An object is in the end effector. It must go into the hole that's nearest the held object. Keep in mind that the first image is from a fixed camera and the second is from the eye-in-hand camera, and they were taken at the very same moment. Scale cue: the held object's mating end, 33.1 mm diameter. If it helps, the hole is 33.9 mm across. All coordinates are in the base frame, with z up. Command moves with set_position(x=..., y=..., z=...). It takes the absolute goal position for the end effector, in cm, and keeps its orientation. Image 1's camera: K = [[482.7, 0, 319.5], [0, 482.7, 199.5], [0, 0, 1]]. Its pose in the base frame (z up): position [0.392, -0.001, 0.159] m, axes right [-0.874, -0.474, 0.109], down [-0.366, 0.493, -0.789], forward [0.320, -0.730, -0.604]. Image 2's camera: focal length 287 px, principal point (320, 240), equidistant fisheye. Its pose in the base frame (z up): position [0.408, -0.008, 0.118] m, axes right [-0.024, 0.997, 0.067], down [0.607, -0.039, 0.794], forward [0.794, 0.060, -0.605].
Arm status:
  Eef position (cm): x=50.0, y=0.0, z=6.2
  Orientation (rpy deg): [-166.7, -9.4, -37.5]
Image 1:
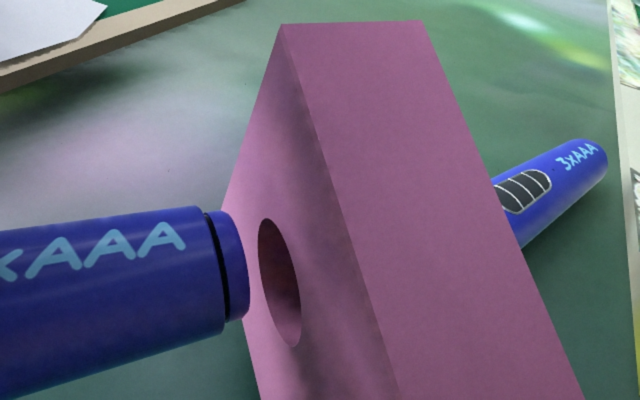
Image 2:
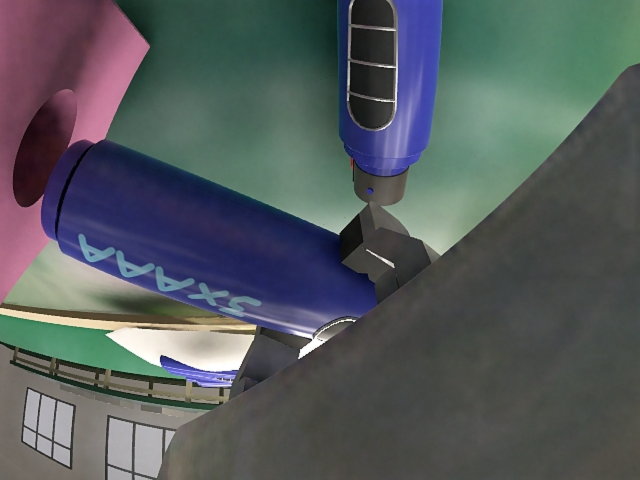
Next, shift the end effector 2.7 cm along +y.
set_position(x=50.0, y=2.7, z=6.2)

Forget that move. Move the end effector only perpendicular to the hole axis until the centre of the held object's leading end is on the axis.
set_position(x=49.7, y=0.2, z=5.6)
